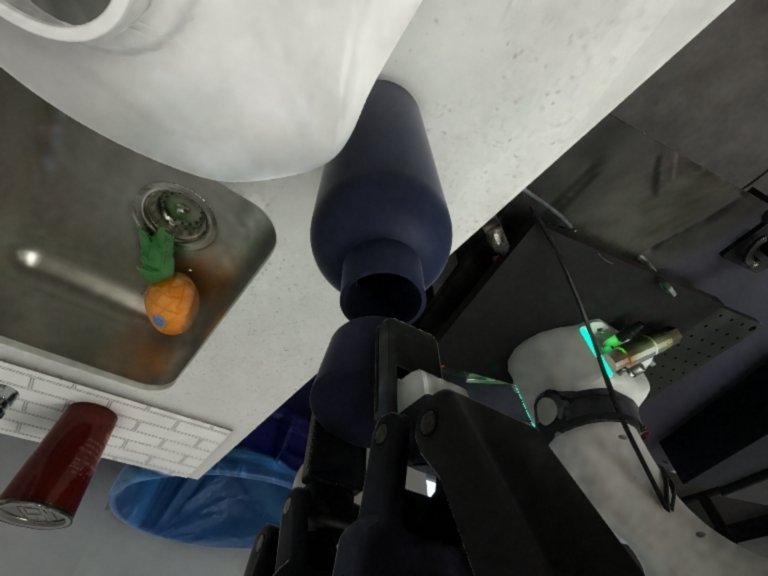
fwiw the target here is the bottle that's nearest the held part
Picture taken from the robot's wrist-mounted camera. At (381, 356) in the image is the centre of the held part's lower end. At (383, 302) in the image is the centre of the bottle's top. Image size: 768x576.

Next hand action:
Swing the held part's rear end 10 deg to the right and 7 deg further from the camera, pivoting on its leading end. Move the held part 1.2 mm to the right and 10.4 mm nearer to the camera. Then guide it straight on.
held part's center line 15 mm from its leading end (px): (374, 385)
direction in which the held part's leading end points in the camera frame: [0.15, -0.56, 0.82]
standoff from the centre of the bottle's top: 20.2 mm
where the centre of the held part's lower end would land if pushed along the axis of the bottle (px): (380, 320)
